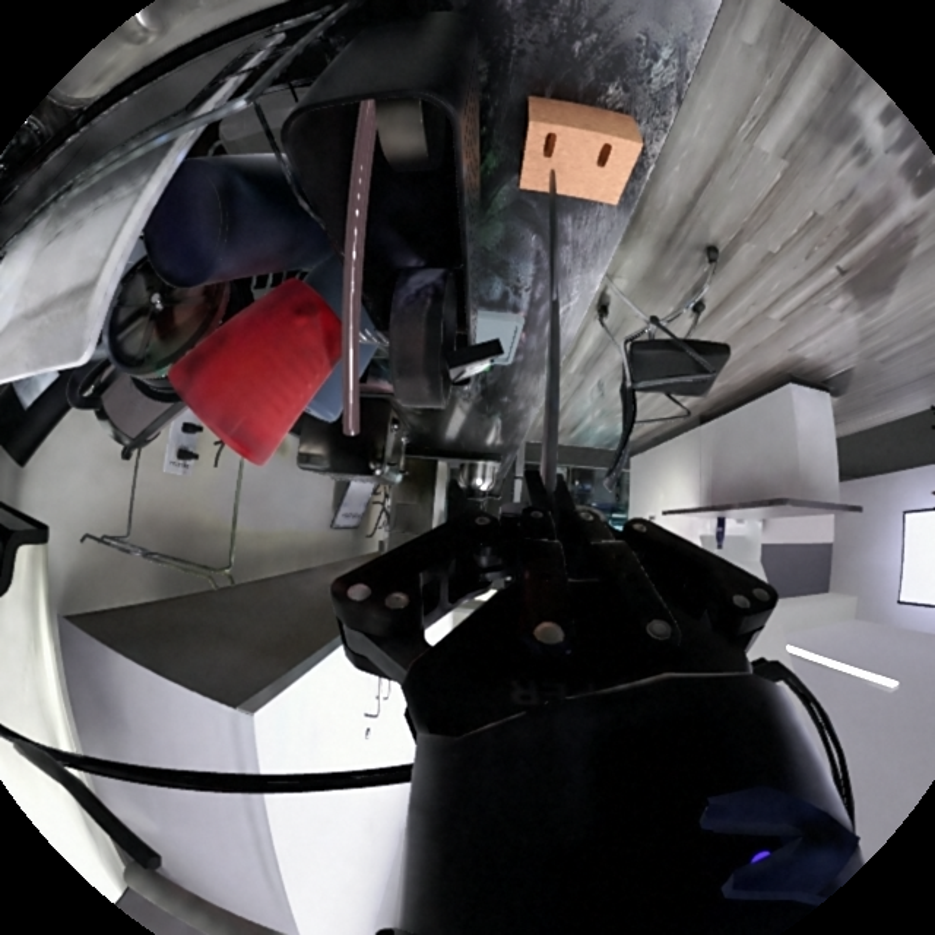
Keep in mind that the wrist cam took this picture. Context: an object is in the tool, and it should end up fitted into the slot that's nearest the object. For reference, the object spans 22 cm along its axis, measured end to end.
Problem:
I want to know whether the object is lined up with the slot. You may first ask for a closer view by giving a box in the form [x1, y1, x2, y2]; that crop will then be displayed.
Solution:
[460, 110, 610, 260]
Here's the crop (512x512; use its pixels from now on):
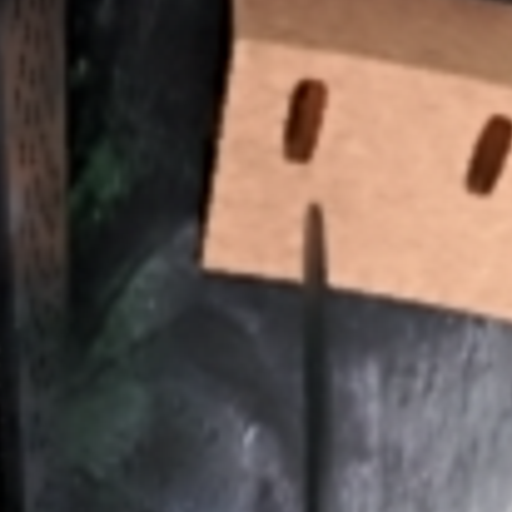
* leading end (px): (311, 213)
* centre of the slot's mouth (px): (304, 121)
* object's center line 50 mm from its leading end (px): (318, 398)
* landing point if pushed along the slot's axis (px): (305, 129)
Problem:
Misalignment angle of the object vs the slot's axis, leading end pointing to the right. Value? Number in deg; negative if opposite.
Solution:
0
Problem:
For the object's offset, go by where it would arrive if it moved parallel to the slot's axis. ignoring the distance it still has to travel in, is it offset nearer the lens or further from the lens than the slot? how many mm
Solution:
further from the lens, 2.0 mm
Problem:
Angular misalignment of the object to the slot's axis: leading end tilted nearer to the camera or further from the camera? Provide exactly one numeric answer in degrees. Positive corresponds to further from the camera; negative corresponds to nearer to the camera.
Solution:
0
